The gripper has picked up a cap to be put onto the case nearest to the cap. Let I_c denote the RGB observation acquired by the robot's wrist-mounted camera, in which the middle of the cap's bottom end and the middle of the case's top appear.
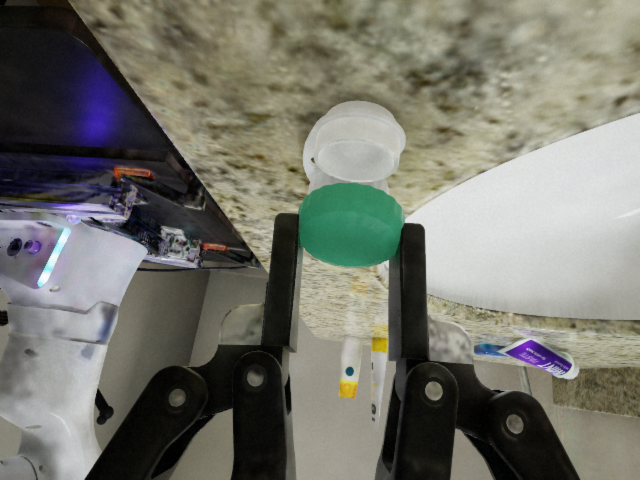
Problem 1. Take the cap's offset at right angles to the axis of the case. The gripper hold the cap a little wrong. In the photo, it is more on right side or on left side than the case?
Right side
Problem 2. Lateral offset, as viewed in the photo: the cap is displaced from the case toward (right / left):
Right
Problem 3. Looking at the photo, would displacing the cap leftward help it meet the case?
Yes
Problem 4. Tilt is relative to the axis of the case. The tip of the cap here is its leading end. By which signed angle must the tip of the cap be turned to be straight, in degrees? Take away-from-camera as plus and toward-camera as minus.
-15°
